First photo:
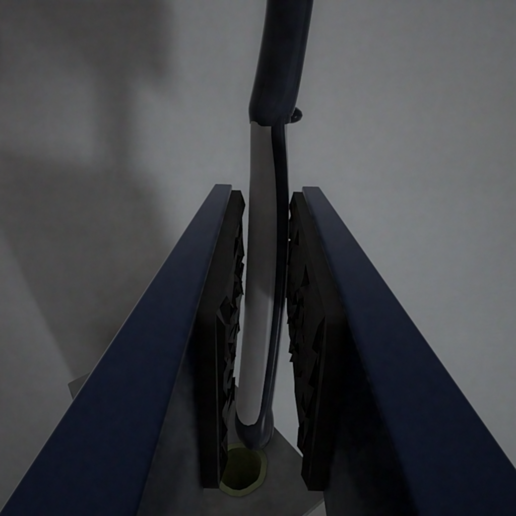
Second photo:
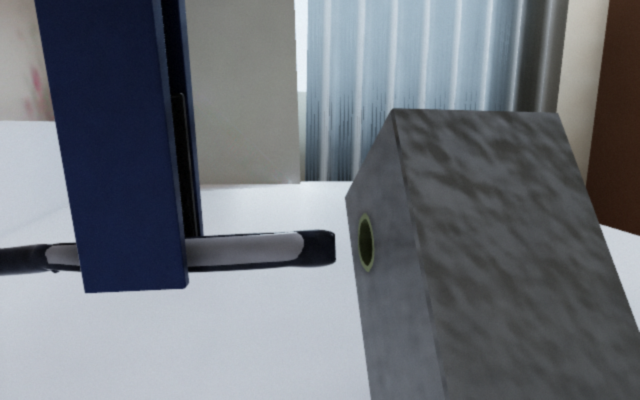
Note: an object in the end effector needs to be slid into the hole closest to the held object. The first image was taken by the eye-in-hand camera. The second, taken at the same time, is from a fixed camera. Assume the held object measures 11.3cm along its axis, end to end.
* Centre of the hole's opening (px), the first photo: (239, 467)
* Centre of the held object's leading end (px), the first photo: (253, 439)
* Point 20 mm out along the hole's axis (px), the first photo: (224, 415)
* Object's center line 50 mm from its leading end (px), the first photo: (263, 270)
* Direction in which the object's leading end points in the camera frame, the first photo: [-0.05, 0.91, 0.41]
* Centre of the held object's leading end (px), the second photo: (335, 247)
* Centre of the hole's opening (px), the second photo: (365, 242)
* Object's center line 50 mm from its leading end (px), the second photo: (159, 253)
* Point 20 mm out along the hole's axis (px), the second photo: (292, 244)
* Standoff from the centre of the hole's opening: 7.2 mm
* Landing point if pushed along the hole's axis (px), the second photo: (359, 246)
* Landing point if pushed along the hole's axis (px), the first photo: (257, 456)
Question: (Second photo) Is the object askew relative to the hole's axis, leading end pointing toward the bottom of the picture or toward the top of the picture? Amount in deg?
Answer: 0.0°
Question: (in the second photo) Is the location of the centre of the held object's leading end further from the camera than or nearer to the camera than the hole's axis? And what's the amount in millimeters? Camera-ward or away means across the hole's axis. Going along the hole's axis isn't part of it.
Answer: Further, 5.6 mm
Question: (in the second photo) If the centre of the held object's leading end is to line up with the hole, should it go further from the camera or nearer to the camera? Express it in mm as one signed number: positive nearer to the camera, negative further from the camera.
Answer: 5.6
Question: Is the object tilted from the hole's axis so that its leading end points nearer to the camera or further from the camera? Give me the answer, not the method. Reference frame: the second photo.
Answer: Nearer
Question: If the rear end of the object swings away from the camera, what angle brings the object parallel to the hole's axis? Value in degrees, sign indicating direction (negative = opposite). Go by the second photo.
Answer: -12.6
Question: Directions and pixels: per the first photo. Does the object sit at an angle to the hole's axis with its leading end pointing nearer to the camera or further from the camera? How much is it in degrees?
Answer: Nearer, 0.1°
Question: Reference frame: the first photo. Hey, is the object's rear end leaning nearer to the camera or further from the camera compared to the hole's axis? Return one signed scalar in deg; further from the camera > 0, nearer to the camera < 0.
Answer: 0.1
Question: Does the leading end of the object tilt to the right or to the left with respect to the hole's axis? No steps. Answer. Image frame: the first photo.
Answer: Left
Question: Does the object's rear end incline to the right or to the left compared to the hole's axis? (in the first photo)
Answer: Right
